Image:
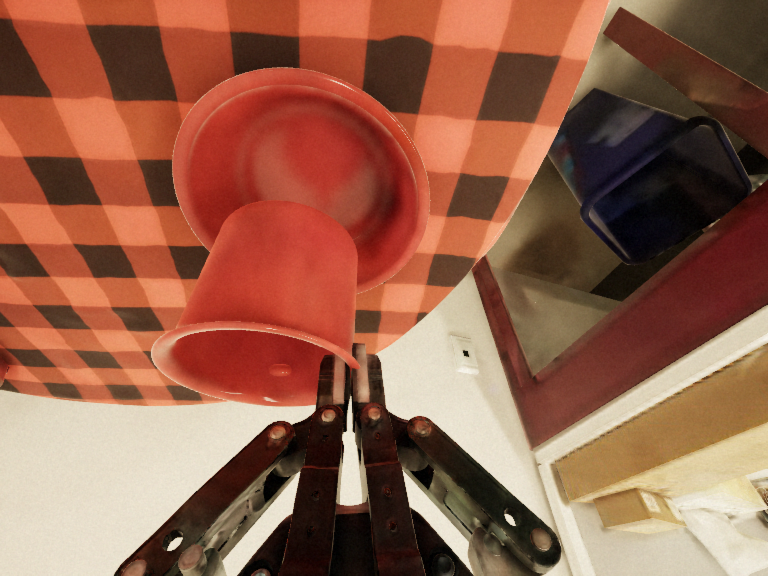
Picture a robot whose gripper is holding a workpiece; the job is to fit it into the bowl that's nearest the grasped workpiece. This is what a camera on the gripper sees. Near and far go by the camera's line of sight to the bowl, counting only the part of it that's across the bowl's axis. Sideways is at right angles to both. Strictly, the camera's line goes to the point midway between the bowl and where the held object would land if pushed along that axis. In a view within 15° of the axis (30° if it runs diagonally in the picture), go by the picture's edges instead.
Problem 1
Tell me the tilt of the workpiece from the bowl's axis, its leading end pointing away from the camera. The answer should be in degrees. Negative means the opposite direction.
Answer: -9
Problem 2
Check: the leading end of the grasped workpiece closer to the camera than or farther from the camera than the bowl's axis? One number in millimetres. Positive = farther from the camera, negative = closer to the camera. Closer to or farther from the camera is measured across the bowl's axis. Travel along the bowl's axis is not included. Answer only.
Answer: 8.7
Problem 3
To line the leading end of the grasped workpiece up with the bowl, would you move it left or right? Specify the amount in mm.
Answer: right, 2.5 mm
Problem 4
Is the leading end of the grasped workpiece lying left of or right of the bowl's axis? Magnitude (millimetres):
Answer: left, 2.5 mm
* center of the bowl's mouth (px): [306, 213]
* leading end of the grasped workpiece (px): [292, 250]
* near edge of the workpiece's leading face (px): [305, 203]
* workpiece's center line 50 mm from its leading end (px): [276, 320]
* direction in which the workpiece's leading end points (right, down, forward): [0.00, -0.80, 0.60]
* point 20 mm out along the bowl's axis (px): [302, 230]
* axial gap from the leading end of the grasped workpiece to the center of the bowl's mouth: 30.6 mm
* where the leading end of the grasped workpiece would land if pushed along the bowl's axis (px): [300, 223]
